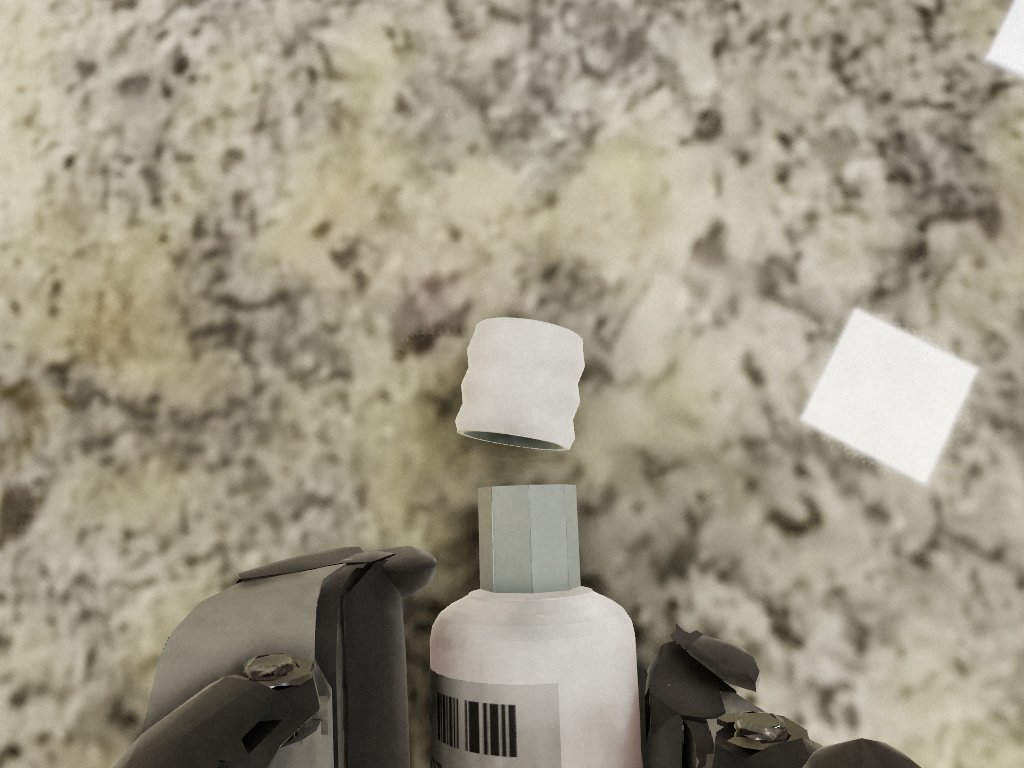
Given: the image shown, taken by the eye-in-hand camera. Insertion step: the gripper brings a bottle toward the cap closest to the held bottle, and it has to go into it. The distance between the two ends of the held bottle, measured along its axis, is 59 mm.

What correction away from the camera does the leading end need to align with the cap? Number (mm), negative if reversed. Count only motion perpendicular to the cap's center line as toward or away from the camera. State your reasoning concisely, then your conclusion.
Leading end at [526, 486], cap at [513, 440]
Gap along the axis ≈ 7.6 mm
Pushed straight in, it lands at [533, 441]
Its miss has a component of 2.3 px nearer to the camera
Scale that way ≈ 0.61 px/mm
Offset = 2.3 / 0.61 = 3.8 mm
So: +3.8

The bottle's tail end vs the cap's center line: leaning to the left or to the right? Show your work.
Leading end at [526, 486]
30 mm back along its center line: [533, 678]
If it were straight, that would be at [498, 676]
The difference has a component of 34.7 px to the right
At about 6.35 px/mm, that's 34.7 / 6.35 = 5.5 mm
Its tail end leans asin(5.5 / 30) = 11° that way, so its leading end points to the left
So: right

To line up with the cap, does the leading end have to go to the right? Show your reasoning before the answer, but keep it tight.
Leading end at [526, 486], cap at [513, 440]
Gap along the axis ≈ 7.6 mm
Pushed straight in, it lands at [533, 441]
Its miss has a component of 20.2 px to the right
Scale that way ≈ 5.87 px/mm
Offset = 20.2 / 5.87 = 3.4 mm
So: no
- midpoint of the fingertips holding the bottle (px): [533, 695]
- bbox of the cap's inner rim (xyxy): [463, 430, 564, 449]
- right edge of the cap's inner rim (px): [564, 448]
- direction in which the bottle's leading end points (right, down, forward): [-0.03, -0.98, 0.18]
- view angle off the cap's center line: 84°
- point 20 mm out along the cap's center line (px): [495, 557]
